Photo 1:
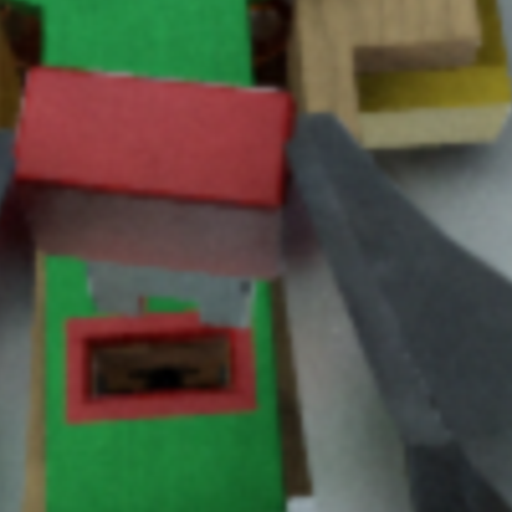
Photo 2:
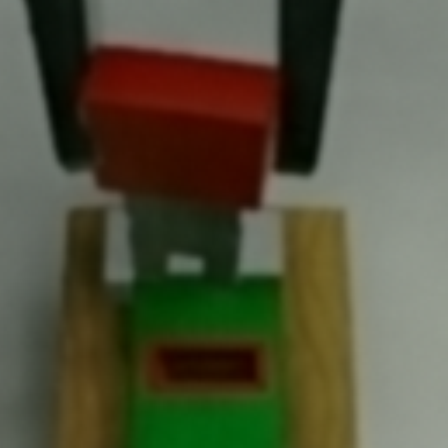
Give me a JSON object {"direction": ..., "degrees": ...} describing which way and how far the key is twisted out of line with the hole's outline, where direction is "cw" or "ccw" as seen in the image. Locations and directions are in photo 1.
{"direction": "cw", "degrees": 10.3}
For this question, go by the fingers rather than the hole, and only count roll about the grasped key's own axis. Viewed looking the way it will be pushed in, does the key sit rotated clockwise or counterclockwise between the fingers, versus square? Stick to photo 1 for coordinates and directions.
clockwise
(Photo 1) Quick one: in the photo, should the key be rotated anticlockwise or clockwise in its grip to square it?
It should be rotated anticlockwise in its grip.
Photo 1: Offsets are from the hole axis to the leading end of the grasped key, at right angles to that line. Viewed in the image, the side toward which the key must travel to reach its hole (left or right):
Left
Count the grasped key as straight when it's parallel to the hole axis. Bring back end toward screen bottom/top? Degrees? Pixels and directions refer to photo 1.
Toward screen bottom, 2.5°
